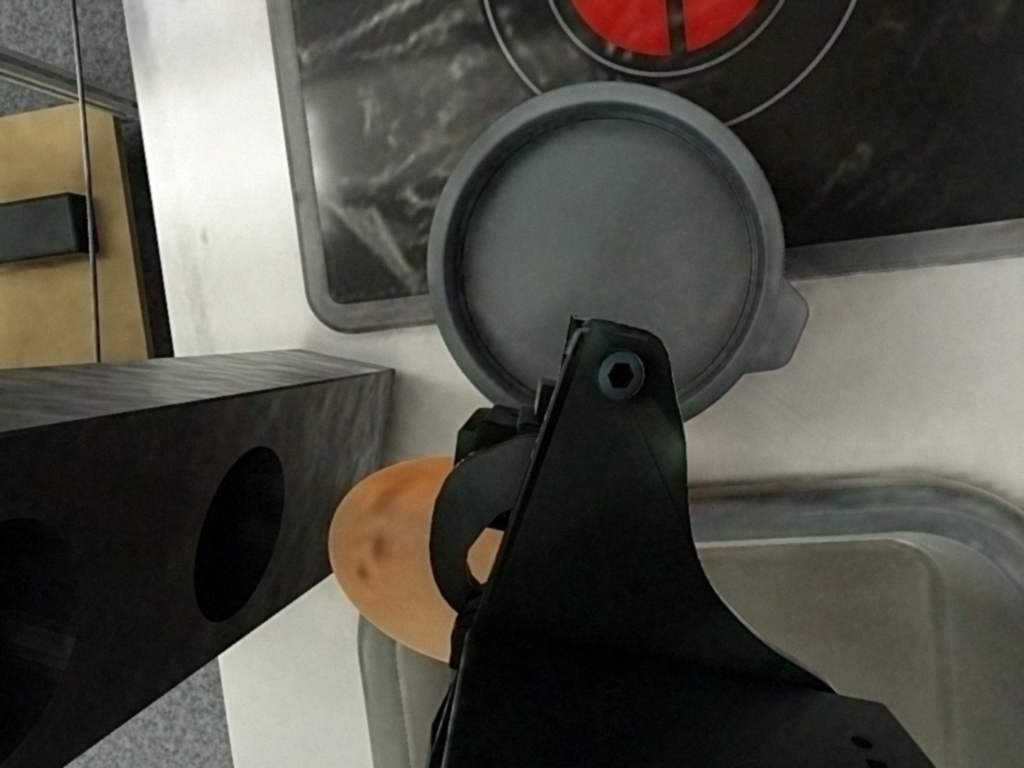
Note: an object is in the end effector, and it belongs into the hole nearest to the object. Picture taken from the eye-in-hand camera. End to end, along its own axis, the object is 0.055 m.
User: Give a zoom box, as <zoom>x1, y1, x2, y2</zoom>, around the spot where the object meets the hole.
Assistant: <zoom>80, 280, 560, 760</zoom>
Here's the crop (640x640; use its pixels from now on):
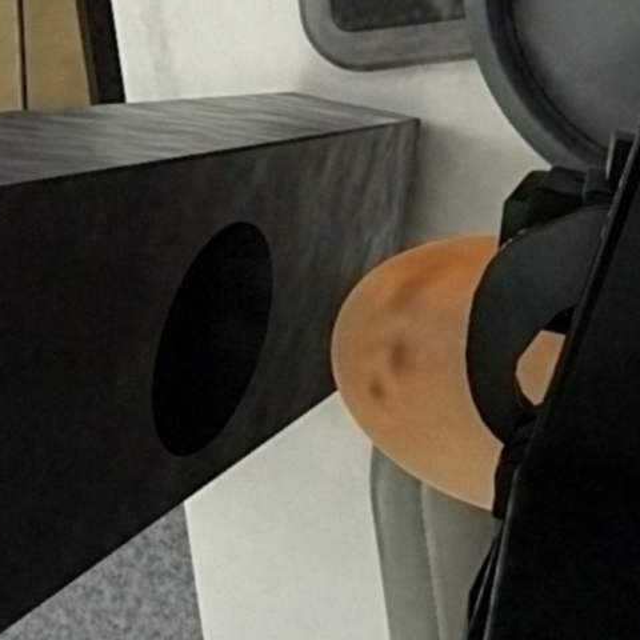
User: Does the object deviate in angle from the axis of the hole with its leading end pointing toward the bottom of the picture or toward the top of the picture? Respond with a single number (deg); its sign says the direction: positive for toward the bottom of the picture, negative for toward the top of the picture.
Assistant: -1
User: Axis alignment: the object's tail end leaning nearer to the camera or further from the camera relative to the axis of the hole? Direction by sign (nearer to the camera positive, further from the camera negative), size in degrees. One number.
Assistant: -6
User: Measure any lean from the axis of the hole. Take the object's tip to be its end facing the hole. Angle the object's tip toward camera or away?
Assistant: away
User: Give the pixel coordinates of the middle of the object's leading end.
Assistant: (337, 324)
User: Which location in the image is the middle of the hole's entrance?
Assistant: (217, 337)
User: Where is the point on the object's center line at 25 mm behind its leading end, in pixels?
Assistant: (510, 370)
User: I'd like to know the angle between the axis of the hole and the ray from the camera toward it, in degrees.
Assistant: 65°
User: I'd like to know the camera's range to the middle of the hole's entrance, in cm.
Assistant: 16.6 cm
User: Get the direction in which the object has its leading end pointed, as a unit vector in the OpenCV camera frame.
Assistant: [-0.97, -0.24, 0.08]
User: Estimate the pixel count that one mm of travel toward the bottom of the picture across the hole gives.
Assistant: 7.3
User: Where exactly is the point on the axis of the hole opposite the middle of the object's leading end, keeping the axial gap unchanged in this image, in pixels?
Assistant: (326, 365)
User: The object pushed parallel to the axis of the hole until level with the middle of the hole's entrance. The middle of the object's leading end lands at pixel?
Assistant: (229, 298)
